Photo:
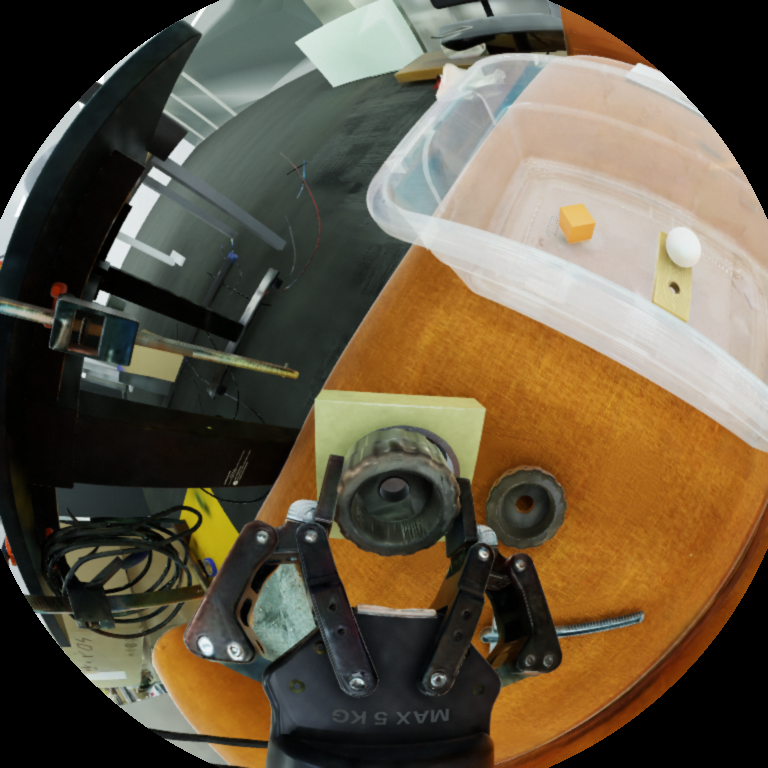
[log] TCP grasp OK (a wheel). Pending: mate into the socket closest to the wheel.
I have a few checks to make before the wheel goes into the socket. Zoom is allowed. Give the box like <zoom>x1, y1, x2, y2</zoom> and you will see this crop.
<zoom>260, 350, 460, 550</zoom>
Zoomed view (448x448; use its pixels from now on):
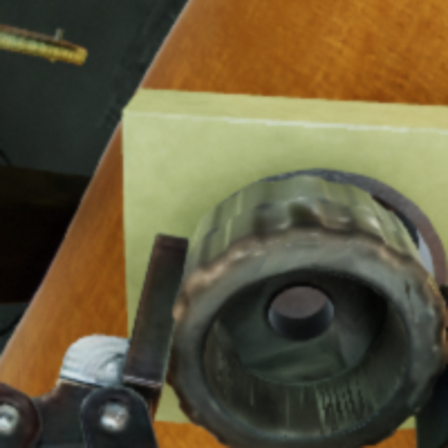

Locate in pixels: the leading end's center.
(298, 292)

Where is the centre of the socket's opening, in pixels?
(314, 295)

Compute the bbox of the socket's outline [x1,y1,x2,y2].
[192, 183, 433, 386]

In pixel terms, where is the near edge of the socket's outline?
(303, 184)

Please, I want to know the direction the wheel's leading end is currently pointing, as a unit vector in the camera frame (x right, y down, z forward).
[-0.03, -0.16, 0.99]

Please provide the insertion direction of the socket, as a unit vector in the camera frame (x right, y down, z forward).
[-0.01, -0.22, 0.97]

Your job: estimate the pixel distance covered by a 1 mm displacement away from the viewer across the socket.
3.1

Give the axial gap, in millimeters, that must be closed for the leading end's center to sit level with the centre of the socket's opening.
12 mm

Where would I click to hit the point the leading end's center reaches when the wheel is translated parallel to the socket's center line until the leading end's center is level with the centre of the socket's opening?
(296, 268)

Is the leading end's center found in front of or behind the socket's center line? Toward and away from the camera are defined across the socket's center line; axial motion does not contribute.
In front

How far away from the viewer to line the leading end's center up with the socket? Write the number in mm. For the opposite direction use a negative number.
+9

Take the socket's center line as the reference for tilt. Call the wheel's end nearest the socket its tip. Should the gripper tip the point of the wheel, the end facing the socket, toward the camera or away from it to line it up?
Toward the camera

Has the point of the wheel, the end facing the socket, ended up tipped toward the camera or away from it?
Away from it

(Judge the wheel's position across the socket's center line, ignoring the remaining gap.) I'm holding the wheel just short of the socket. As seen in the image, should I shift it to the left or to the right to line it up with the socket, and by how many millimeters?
To the right, 4 mm

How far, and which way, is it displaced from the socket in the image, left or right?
4 mm left
